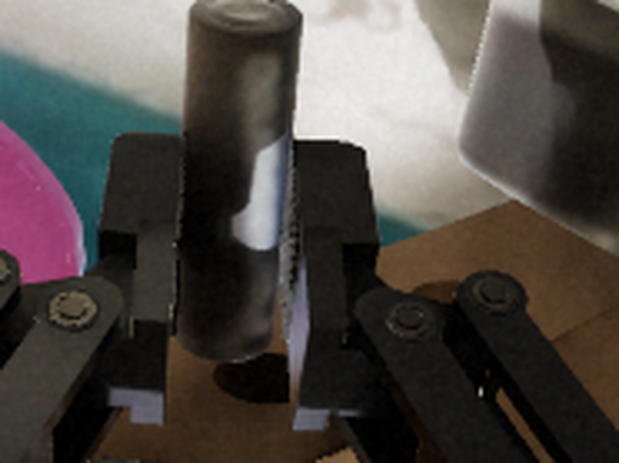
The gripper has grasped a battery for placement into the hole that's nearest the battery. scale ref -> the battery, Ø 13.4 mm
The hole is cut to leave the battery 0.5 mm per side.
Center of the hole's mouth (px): (266, 377)
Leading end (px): (222, 340)
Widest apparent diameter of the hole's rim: 107 px
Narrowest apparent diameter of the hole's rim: 51 px
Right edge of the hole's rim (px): (319, 380)
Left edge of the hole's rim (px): (212, 373)
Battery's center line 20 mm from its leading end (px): (231, 215)
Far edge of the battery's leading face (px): (225, 311)
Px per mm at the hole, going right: 7.4
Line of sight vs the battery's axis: 52 degrees
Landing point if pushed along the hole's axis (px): (220, 382)
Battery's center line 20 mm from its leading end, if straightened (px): (230, 203)
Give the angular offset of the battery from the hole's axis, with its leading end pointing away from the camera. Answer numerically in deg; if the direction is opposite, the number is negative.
9
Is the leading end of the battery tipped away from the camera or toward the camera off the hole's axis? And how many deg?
9 degrees away
